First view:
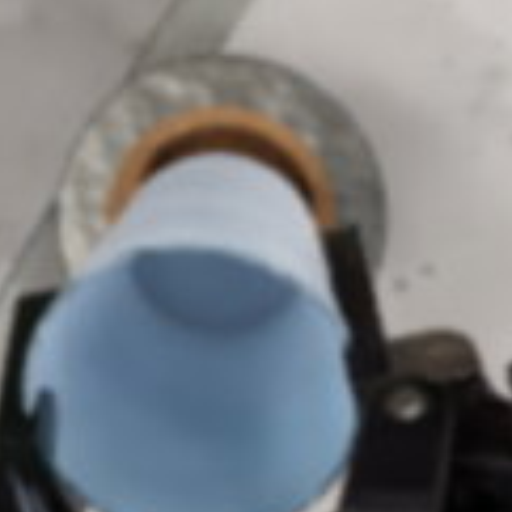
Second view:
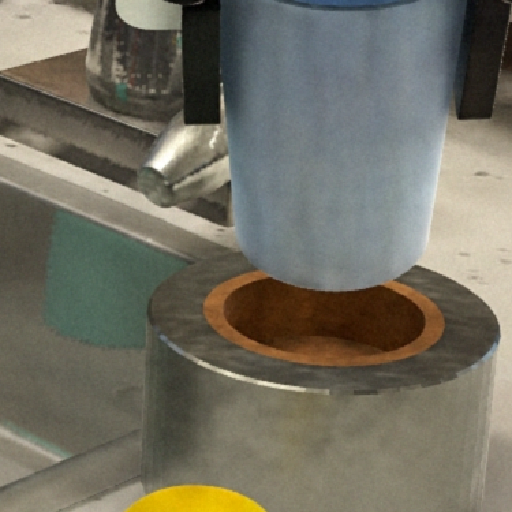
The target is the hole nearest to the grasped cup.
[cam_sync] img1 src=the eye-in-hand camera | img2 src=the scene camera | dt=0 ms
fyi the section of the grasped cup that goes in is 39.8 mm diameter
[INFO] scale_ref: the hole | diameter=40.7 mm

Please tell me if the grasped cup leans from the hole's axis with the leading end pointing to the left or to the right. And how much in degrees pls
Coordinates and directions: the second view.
2° right
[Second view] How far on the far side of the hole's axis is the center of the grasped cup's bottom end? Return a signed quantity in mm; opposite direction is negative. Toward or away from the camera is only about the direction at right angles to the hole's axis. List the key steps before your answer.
Leading end at (331, 235), hole at (323, 314)
Gap along the axis ≈ 18.6 mm
Pushed straight in, it lands at (324, 321)
Its miss has a component of 7.5 px nearer to the camera
Scale that way ≈ 2.04 px/mm
Offset = 7.5 / 2.04 = 3.7 mm
Answer: -3.7
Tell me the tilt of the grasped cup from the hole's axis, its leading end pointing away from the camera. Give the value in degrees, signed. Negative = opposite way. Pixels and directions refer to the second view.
14
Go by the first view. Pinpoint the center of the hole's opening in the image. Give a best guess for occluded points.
(220, 220)
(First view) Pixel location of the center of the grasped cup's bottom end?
(218, 245)
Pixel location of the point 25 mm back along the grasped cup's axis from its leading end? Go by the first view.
(210, 293)
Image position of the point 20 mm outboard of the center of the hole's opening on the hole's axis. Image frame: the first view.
(214, 227)
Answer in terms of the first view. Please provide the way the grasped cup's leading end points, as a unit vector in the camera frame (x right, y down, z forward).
[0.05, -0.23, 0.97]
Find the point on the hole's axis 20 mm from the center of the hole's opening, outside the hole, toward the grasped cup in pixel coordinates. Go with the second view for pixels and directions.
(331, 221)
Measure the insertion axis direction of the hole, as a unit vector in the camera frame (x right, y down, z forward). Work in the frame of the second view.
[-0.05, 0.92, 0.39]
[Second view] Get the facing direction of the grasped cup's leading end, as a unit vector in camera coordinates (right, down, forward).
[0.00, 0.80, 0.61]
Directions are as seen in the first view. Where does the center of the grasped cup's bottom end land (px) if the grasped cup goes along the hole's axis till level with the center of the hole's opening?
(223, 237)
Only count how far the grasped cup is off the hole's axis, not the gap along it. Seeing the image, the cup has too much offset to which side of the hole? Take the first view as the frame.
The right
